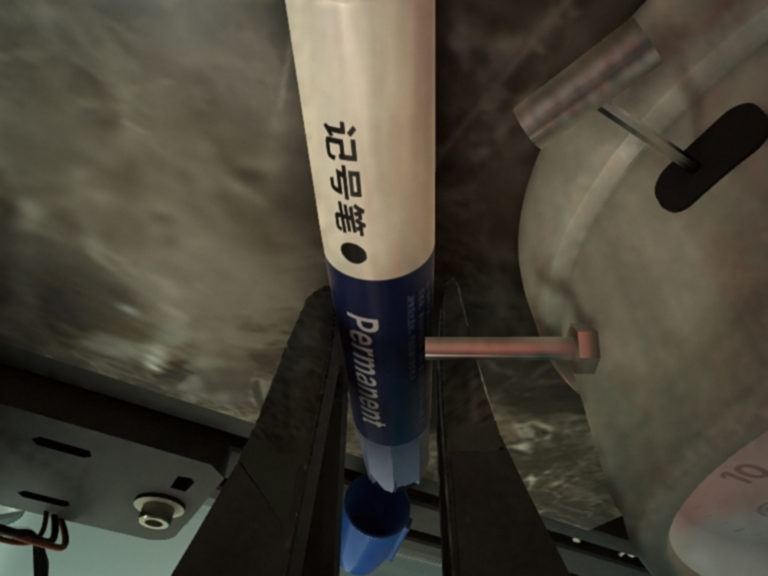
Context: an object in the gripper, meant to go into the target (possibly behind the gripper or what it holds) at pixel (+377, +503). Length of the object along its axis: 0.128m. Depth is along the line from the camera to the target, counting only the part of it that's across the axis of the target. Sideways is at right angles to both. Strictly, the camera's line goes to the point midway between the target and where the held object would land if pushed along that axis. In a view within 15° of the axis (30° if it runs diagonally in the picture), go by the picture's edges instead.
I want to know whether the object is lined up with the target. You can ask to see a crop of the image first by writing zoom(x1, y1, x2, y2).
zoom(250, 230, 580, 560)
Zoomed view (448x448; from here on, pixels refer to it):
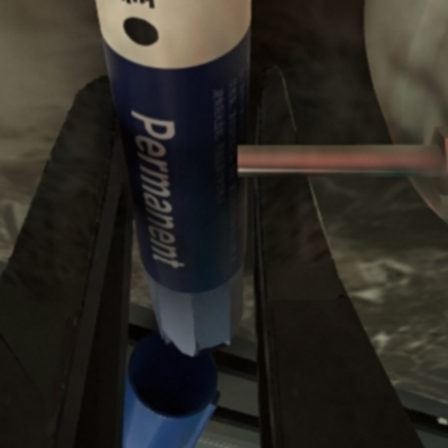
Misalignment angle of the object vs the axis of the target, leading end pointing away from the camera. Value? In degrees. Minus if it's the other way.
8
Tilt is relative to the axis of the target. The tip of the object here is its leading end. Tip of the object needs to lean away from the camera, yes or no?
No
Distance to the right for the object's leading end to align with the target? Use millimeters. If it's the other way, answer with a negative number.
0
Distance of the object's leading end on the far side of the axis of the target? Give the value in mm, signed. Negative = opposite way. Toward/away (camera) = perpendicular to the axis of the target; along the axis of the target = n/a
3
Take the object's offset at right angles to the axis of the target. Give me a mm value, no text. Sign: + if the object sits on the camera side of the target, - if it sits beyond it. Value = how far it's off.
-3
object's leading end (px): (198, 314)
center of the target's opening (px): (173, 371)
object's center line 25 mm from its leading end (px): (193, 252)
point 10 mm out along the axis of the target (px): (182, 350)
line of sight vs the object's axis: 26°
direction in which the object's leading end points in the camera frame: [0.05, 0.70, 0.72]
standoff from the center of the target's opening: 20 mm
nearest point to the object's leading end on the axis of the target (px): (191, 327)
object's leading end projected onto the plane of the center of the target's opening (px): (179, 358)
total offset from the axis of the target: 3 mm
